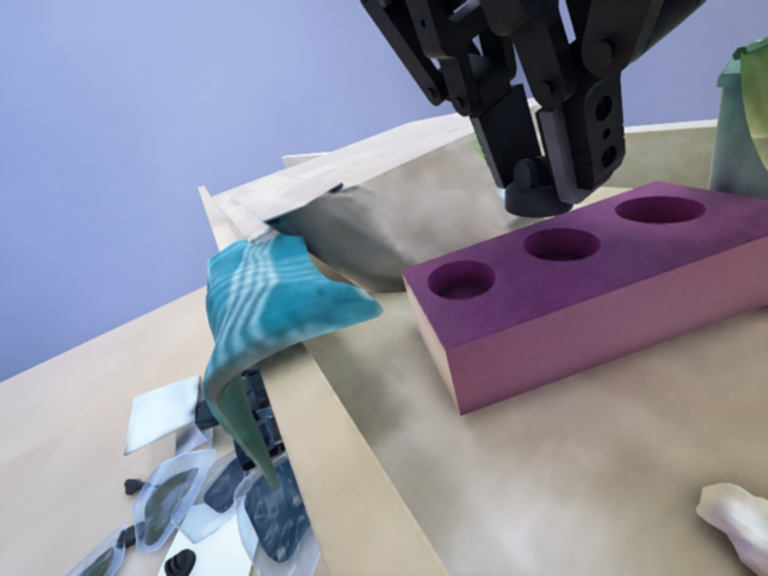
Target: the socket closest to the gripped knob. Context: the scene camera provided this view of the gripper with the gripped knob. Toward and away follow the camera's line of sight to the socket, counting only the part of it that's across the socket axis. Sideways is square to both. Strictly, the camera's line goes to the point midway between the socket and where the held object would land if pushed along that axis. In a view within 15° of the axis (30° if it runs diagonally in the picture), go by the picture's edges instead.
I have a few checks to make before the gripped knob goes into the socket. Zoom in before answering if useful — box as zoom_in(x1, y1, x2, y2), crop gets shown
zoom_in(450, 110, 630, 290)
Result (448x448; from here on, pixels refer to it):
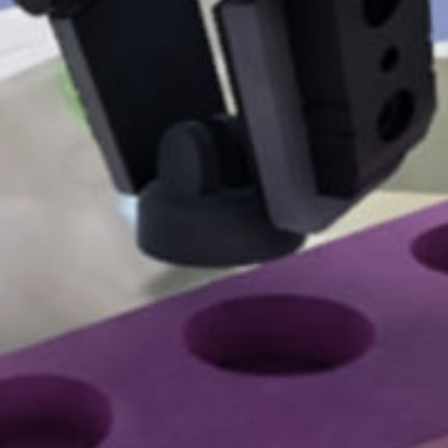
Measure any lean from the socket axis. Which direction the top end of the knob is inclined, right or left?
It is inclined to the right.
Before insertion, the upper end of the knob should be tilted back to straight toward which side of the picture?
Left
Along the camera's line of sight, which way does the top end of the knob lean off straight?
Away from the camera
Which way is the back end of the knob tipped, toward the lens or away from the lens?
Away from the lens
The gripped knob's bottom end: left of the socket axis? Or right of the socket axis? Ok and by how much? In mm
8.4 mm left
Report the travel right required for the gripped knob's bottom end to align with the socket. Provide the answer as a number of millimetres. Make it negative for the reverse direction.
8.4
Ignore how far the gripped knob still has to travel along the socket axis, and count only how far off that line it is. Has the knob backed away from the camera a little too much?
Yes
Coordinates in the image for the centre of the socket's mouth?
(272, 331)
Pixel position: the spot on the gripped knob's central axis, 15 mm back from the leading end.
(223, 153)
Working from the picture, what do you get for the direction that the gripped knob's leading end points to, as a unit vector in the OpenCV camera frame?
[0.19, 0.84, 0.50]
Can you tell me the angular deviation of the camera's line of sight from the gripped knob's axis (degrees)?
71
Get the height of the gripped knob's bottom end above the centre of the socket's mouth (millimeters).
12.6
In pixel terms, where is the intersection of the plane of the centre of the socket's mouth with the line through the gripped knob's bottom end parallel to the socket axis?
(218, 307)
